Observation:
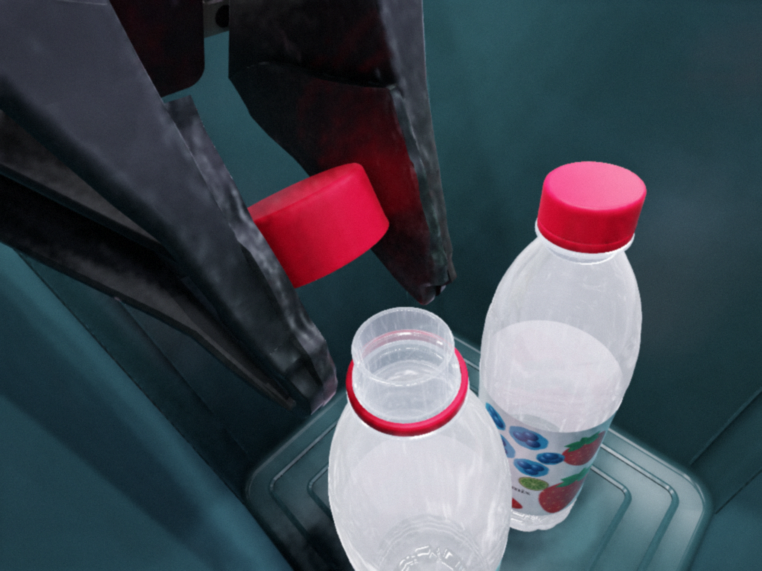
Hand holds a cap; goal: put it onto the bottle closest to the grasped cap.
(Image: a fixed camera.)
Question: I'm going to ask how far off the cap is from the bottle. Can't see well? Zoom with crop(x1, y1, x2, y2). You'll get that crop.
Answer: crop(190, 140, 620, 570)
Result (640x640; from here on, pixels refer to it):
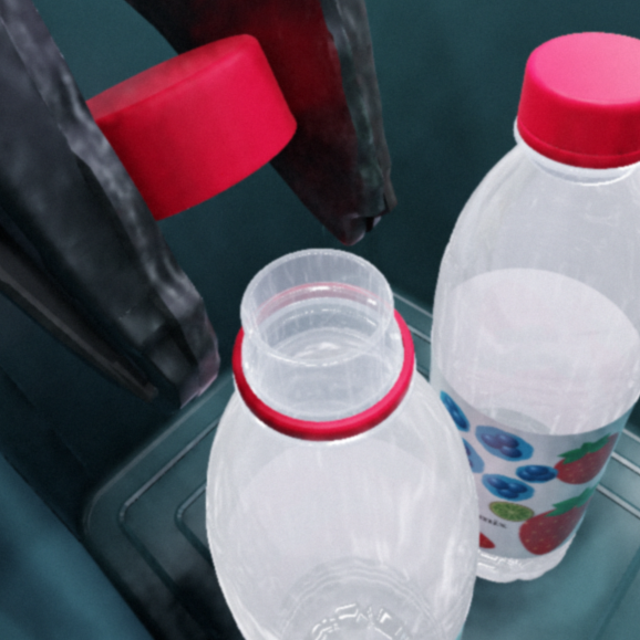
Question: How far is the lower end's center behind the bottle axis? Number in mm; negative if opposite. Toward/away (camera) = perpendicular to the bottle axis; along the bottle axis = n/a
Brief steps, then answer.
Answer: Lower end at (191, 169), bottle at (316, 302)
Gap along the axis ≈ 26.6 mm
Pushed straight on, it lands at (223, 295)
Its miss has a component of 24.2 px away from the viewer
Scale that way ≈ 4.66 px/mm
Offset = 24.2 / 4.66 = 5.2 mm
=> +5.2
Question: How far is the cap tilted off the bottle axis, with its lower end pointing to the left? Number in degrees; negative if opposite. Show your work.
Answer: Lower end at (191, 169)
10 mm back along its center line: (158, 104)
If it were straight, that would be at (176, 109)
The difference has a component of 19.3 px to the left
At about 7.7 px/mm, that's 19.3 / 7.7 = 2.5 mm
Its tail end leans asin(2.5 / 10) = 14° that way, so its lower end points to the right
=> -14
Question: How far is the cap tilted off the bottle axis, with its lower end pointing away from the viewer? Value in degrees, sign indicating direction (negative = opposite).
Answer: -21
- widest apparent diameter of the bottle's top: 155 px
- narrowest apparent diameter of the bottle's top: 119 px
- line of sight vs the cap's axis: 75°
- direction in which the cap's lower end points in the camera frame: [0.39, 0.84, 0.37]
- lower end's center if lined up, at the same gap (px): (301, 173)
